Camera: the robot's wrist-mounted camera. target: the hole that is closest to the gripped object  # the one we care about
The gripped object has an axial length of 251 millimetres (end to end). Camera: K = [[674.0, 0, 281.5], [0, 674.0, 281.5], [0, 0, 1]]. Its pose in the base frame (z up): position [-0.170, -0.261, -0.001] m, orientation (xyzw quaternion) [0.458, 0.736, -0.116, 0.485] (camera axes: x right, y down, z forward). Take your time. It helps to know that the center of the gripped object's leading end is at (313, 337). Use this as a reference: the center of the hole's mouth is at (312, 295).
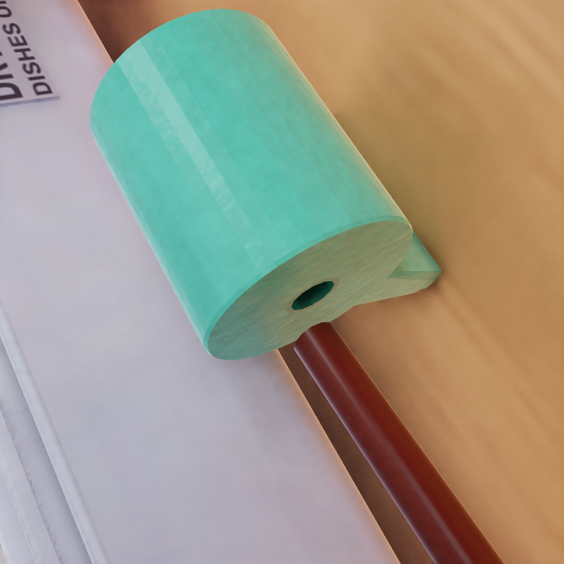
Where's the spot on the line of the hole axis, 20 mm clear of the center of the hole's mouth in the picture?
(385, 412)

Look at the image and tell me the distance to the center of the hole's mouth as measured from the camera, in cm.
10.0 cm

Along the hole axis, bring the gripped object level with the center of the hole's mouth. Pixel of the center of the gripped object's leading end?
(293, 303)

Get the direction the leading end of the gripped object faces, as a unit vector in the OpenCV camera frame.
[-0.49, -0.70, 0.52]

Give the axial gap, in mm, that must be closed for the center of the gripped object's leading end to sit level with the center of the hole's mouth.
6 mm

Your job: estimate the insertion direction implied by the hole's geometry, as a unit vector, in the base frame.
[-0.36, -0.93, 0.00]

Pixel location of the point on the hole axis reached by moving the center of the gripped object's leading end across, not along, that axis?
(333, 328)

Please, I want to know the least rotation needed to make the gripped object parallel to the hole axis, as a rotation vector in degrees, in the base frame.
[-3, 1, -11]

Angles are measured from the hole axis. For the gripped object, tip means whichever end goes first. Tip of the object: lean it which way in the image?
Right

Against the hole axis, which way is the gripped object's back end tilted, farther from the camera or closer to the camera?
closer

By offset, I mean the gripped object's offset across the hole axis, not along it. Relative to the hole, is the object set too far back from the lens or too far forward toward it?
Too far forward toward the lens, 2 mm.

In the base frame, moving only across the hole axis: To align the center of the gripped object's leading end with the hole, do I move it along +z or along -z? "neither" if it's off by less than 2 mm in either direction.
-z
